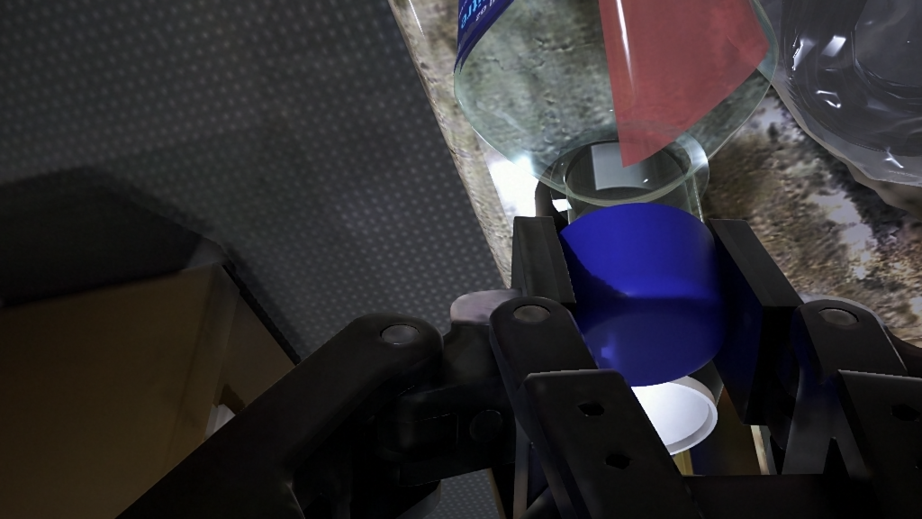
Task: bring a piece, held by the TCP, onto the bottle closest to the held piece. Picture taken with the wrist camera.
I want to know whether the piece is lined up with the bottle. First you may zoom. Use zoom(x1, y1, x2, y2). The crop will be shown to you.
zoom(530, 100, 810, 380)
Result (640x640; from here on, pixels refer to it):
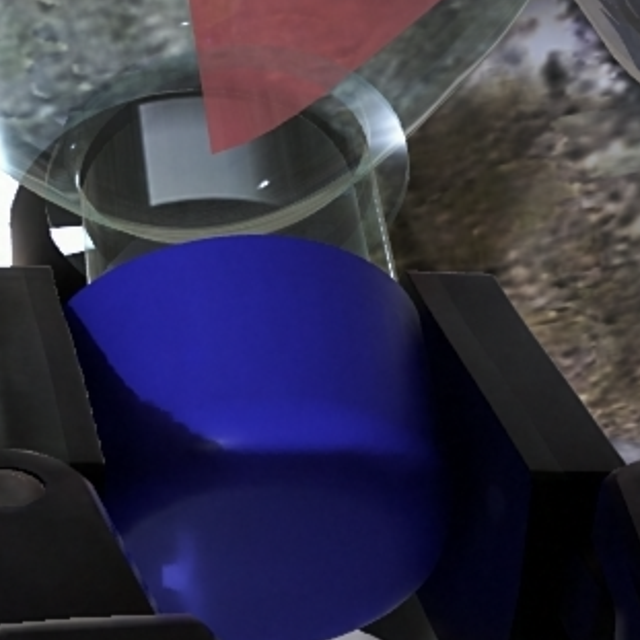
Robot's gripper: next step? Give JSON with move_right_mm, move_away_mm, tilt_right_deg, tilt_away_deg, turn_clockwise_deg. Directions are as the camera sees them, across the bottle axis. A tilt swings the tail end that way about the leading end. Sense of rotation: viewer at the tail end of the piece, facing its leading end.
{"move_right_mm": 2.1, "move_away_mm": 1.7, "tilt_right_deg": 0, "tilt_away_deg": -1, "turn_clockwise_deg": 0}
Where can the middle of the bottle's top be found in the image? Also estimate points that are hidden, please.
(243, 307)
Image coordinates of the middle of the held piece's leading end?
(225, 363)
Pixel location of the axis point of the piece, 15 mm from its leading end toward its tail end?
(247, 514)
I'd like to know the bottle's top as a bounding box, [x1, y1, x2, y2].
[90, 199, 399, 404]
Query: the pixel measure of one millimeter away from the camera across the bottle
7.9
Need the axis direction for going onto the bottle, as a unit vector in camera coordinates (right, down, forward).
[0.02, -0.76, 0.65]
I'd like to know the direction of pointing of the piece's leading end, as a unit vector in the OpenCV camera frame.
[0.00, -0.77, 0.64]
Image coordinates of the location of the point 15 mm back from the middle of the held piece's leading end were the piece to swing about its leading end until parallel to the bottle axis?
(245, 513)
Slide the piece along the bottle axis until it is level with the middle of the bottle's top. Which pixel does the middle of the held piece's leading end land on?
(215, 297)
